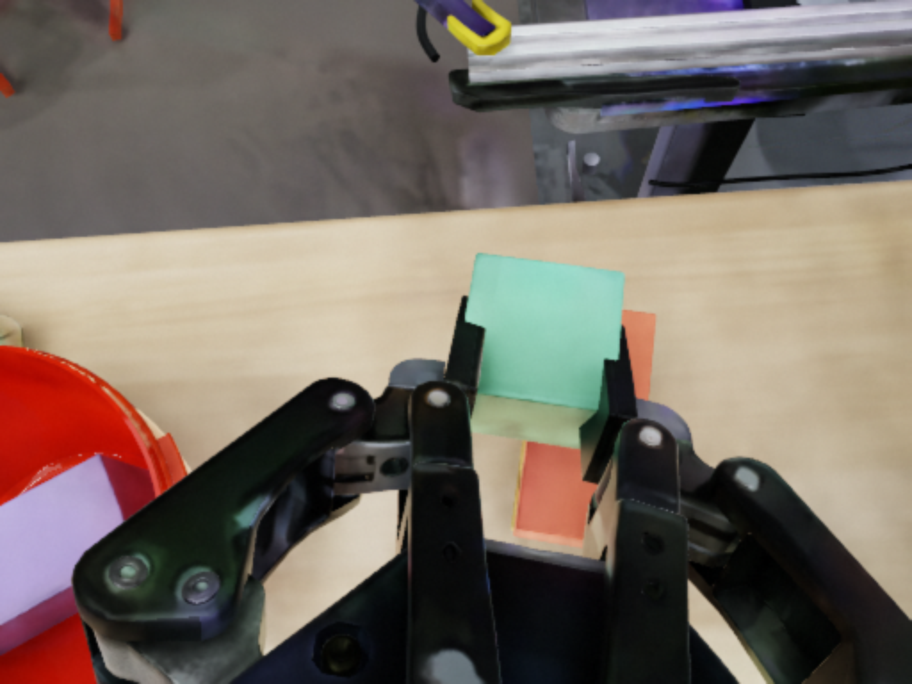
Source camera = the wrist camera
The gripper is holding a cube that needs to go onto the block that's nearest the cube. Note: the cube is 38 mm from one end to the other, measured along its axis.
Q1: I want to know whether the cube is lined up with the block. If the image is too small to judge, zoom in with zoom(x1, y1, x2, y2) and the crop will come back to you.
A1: zoom(240, 200, 700, 660)
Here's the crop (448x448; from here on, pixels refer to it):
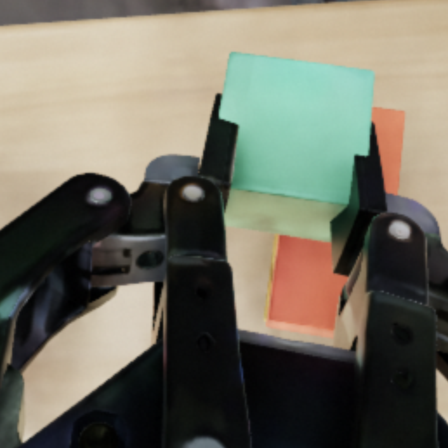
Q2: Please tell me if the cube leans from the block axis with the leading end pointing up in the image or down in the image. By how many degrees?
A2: down, 1°
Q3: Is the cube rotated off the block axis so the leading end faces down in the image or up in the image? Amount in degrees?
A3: down, 1°
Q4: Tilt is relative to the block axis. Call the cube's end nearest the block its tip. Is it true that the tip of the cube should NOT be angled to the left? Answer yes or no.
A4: yes
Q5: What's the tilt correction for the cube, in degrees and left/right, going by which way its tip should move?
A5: 4° right
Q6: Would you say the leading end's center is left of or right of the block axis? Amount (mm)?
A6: left, 21.7 mm
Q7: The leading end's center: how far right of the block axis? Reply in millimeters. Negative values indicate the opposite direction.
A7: -21.7
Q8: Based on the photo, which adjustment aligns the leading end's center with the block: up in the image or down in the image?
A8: down
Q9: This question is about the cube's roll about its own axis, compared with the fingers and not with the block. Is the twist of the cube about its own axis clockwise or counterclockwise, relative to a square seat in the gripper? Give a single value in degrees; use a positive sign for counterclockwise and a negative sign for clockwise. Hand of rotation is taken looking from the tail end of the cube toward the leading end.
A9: +1
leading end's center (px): [276, 174]
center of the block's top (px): [340, 210]
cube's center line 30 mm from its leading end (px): [289, 138]
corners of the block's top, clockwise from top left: [299, 95], [406, 110], [387, 340], [267, 319]
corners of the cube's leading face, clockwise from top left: [223, 110], [344, 128], [334, 243], [205, 224]
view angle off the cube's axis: 19°
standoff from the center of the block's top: 26.7 mm
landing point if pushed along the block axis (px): [273, 197]
